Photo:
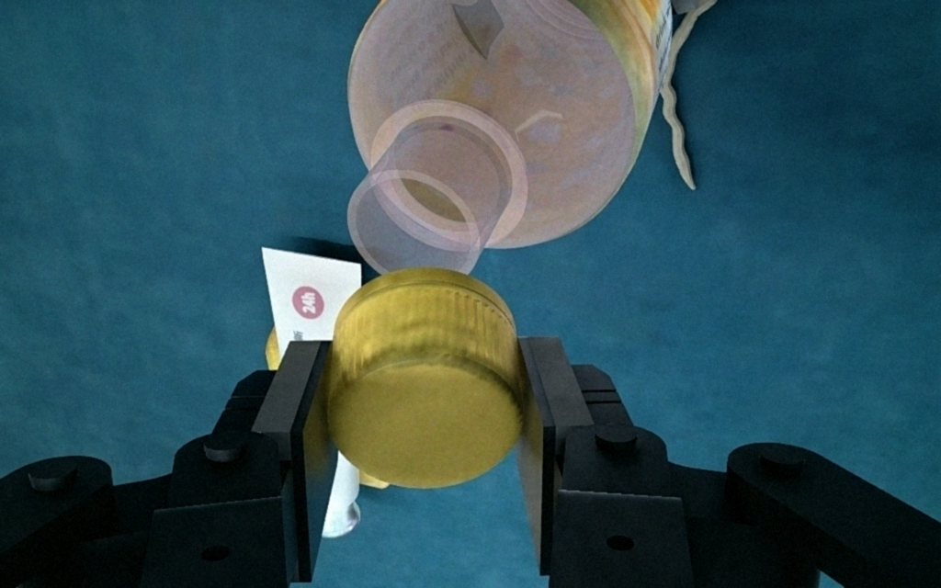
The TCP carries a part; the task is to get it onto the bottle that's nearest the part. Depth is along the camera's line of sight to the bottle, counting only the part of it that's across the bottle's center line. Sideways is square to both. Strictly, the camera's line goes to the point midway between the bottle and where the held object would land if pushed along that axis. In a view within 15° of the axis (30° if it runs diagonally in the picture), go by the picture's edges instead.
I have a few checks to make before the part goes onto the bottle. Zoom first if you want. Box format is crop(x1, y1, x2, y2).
crop(300, 100, 720, 520)
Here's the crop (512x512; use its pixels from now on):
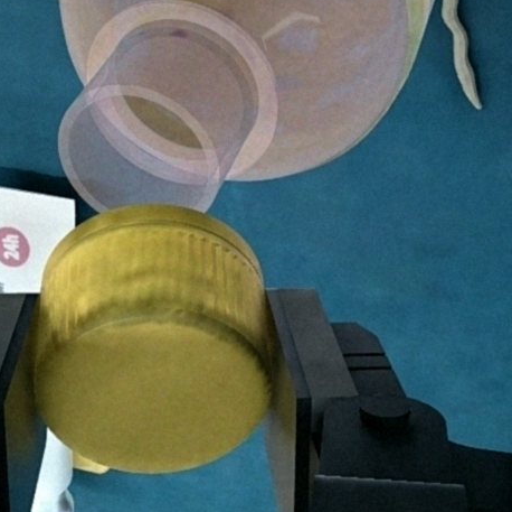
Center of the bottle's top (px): (137, 161)
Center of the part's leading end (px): (152, 292)
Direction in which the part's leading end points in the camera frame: [-0.04, -0.62, 0.78]

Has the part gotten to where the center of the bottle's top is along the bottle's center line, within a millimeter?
No
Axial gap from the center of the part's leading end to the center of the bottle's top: 18.2 mm
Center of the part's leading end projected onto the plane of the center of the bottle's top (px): (194, 218)
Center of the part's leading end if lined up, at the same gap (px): (89, 231)

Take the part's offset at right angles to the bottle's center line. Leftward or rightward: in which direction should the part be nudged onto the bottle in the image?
Leftward

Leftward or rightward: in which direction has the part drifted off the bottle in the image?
Rightward

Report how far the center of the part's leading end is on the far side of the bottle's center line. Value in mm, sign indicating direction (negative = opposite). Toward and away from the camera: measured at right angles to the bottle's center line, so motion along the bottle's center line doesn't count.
+3.6

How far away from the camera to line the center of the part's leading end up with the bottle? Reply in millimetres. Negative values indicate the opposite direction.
-3.6

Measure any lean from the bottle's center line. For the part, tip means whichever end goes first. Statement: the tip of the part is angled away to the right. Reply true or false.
false

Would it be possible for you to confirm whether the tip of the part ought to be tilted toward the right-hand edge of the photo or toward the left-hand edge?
It ought to be tilted toward the right-hand edge.
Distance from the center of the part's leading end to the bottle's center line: 12.2 mm
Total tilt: 20.4°
